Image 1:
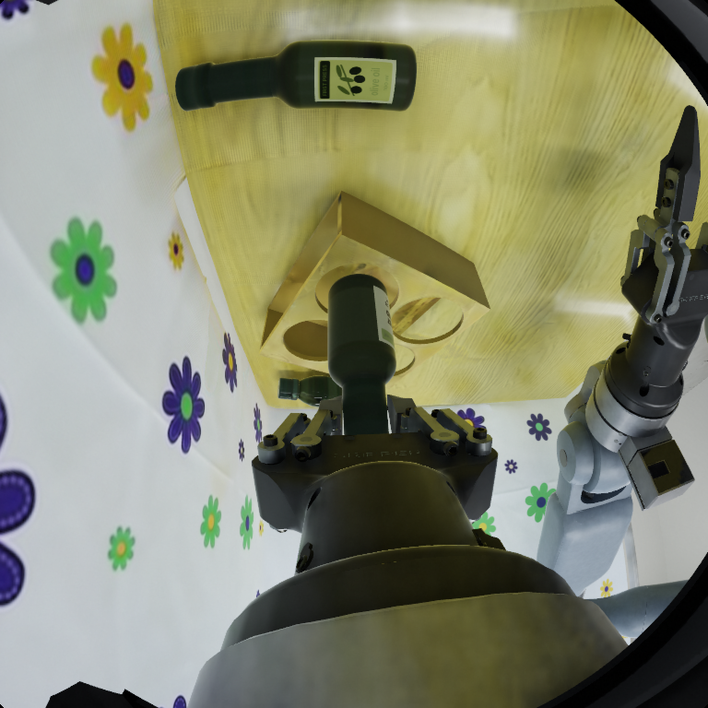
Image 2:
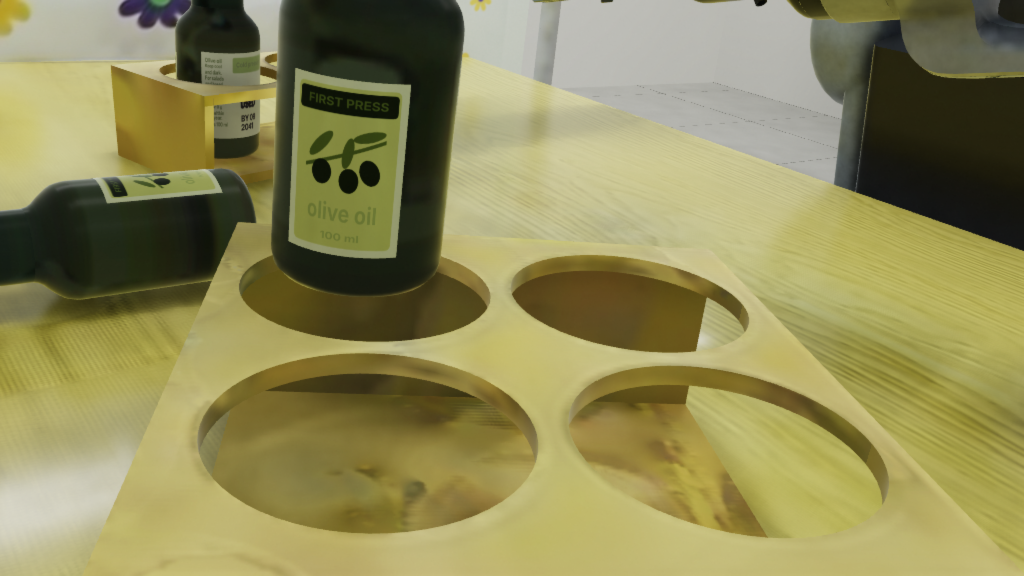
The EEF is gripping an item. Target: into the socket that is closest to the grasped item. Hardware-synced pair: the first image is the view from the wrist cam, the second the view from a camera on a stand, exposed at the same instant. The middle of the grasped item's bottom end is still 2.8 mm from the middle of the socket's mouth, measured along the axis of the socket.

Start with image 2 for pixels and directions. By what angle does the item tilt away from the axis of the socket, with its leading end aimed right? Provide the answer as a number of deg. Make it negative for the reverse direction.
-1
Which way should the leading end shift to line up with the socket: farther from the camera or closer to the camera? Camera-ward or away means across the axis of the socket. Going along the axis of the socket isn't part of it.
Closer
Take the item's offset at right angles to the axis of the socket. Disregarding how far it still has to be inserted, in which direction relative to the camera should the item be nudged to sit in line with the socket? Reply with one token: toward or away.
toward
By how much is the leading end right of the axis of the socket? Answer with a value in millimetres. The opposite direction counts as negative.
-3.5
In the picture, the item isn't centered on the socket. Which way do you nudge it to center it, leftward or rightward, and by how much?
Rightward, 3.5 mm
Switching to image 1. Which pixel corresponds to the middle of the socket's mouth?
(357, 294)
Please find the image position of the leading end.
(357, 291)
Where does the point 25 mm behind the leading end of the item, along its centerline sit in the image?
(359, 316)
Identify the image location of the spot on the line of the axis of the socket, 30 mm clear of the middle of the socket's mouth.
(358, 323)
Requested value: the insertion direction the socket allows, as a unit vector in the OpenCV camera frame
[-0.03, -0.84, 0.55]
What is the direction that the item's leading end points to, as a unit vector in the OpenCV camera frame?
[-0.04, -0.85, 0.53]
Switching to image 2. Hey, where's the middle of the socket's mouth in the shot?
(367, 286)
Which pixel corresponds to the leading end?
(355, 269)
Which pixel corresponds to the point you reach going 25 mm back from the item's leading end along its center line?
(361, 184)
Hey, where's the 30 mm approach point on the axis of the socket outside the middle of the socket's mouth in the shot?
(372, 183)
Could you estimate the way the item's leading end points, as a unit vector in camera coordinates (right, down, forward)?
[-0.13, 0.91, 0.39]
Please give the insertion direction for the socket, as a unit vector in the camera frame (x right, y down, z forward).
[-0.10, 0.92, 0.38]
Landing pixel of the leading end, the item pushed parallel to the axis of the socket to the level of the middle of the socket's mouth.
(355, 278)
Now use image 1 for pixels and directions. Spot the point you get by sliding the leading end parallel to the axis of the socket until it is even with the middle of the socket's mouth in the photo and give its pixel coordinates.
(357, 289)
